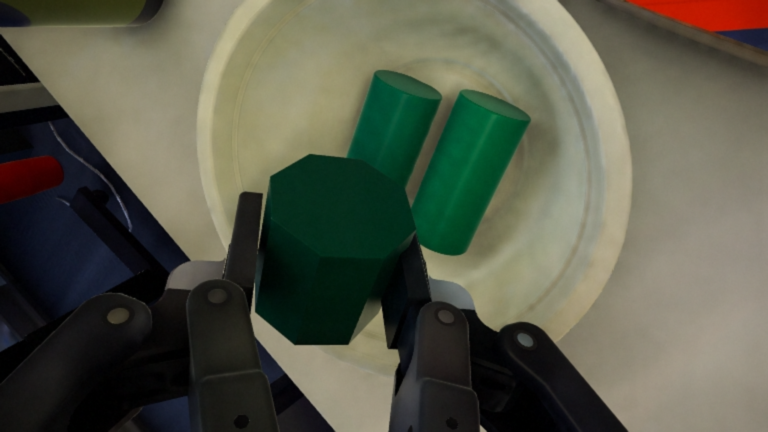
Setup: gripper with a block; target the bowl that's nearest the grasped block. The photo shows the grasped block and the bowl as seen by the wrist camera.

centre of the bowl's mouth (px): (379, 187)
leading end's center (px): (366, 220)
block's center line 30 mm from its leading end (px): (303, 271)
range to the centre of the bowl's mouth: 17.7 cm
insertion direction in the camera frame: [0.38, -0.32, 0.87]
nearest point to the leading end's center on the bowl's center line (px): (358, 202)
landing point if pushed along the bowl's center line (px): (387, 204)

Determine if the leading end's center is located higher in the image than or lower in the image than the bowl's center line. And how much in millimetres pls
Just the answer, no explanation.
lower, 5.6 mm

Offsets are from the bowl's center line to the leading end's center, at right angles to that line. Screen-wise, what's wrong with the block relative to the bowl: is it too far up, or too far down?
It's too far down on the screen.

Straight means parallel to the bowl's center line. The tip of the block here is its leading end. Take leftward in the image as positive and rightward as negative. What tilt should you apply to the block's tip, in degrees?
11.6°

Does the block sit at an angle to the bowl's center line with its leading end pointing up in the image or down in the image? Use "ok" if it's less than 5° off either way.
up

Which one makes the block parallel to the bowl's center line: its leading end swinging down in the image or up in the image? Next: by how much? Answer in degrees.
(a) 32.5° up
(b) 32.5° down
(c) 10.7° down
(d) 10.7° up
c
